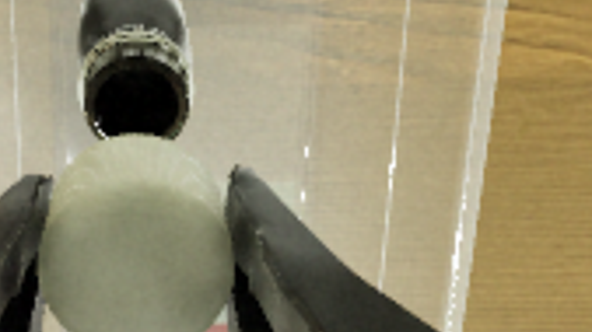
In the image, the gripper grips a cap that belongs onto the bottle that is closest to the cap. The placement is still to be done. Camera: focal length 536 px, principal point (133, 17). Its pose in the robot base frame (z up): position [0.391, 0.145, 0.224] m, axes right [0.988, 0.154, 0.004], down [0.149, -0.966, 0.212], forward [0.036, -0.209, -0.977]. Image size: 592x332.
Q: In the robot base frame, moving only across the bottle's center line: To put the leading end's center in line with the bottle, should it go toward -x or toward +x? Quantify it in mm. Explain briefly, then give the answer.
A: Move to the right ≈ 0.5 mm, along [0.98, 0.18, 0.00]
Move further from the camera ≈ -6.5 mm, along [0.18, -0.98, 0.00]
x: 0.5 × 0.98 + -6.5 × 0.18 = -0.7 mm
Answer: -x, 0.7 mm

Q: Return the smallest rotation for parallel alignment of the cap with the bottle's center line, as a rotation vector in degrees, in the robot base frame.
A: [1, 1, 0]

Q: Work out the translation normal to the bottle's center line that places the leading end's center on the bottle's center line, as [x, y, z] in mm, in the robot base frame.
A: [-0.7, 6.5, 0.0]

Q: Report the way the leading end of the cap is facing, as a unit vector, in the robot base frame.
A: [0.02, -0.02, -1.00]

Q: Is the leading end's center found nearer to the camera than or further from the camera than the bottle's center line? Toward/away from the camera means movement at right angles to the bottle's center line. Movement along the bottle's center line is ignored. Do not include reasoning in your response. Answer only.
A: further

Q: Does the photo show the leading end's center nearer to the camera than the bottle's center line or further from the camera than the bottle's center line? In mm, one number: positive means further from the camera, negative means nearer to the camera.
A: 6.5

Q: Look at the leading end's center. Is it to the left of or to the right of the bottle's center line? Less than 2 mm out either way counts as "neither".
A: neither

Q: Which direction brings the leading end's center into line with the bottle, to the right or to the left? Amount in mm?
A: right, 0.5 mm

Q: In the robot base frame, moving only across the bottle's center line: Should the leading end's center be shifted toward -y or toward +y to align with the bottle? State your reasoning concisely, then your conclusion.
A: Move to the right ≈ 0.5 mm, along [0.98, 0.18, 0.00]
Move further from the camera ≈ -6.5 mm, along [0.18, -0.98, 0.00]
y: 0.5 × 0.18 + -6.5 × -0.98 = 6.5 mm
Answer: +y
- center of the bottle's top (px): (136, 106)
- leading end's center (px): (136, 214)
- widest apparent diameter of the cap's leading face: 173 px
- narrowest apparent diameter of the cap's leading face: 156 px
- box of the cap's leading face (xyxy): [50, 134, 222, 290]
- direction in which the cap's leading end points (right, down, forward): [0.01, -0.19, 0.98]
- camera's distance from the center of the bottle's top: 12.4 cm
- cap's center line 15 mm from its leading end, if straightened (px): (137, 274)
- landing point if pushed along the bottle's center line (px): (135, 133)
